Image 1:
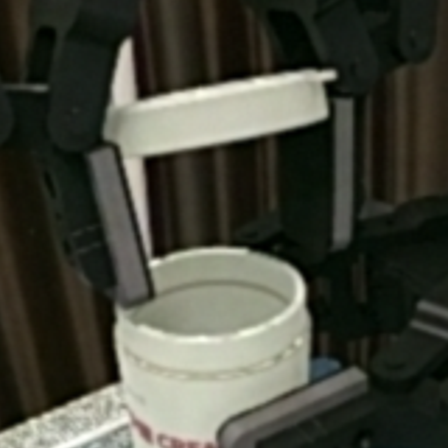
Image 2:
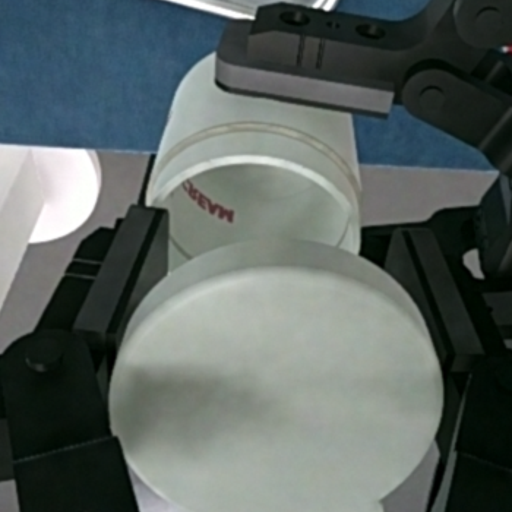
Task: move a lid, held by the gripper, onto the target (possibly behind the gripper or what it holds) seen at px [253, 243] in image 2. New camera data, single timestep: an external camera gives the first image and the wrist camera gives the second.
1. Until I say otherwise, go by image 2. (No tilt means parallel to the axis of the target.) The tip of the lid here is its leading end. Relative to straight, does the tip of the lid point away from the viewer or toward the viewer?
away
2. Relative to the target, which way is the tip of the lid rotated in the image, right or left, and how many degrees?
Left, 2 degrees
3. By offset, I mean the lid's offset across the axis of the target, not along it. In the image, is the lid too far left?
No
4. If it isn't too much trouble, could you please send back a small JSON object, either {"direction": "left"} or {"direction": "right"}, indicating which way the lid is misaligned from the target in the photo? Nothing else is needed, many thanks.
{"direction": "right"}
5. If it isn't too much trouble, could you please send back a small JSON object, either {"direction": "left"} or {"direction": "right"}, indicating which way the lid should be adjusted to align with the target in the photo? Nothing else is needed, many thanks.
{"direction": "left"}
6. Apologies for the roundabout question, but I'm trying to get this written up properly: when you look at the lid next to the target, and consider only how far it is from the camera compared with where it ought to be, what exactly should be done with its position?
Move it farther from the camera
